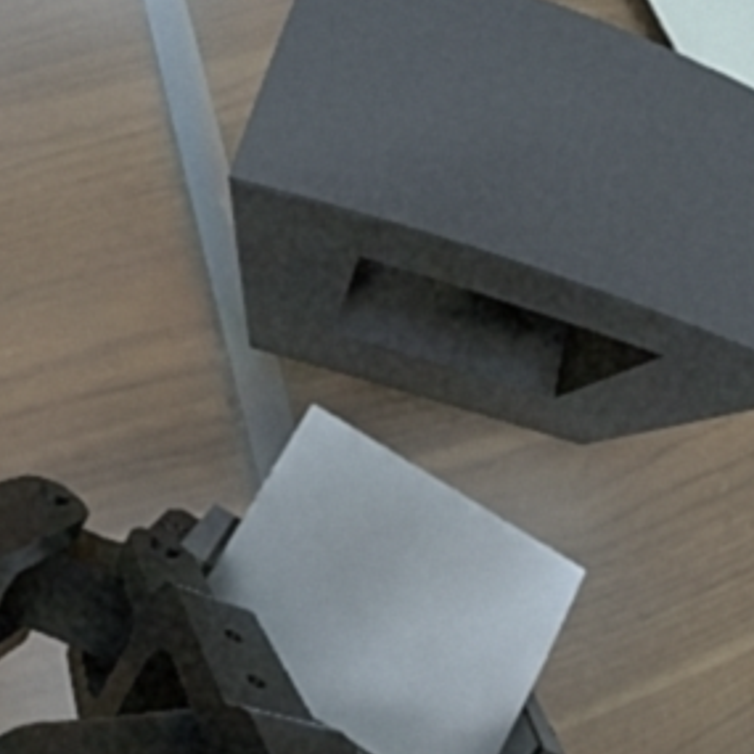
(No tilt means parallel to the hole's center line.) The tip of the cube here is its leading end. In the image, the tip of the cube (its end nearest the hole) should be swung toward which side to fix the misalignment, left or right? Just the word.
left

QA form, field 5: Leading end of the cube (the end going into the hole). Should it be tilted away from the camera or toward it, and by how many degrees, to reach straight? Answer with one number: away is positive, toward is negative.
-14.3°

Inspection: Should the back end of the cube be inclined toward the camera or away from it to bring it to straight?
The back end should be inclined 14.3° away from the camera.

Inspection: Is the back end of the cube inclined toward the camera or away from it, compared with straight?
The back end is inclined 14.3° toward the camera.

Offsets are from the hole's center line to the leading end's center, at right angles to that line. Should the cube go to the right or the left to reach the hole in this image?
The right

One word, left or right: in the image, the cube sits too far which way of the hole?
left
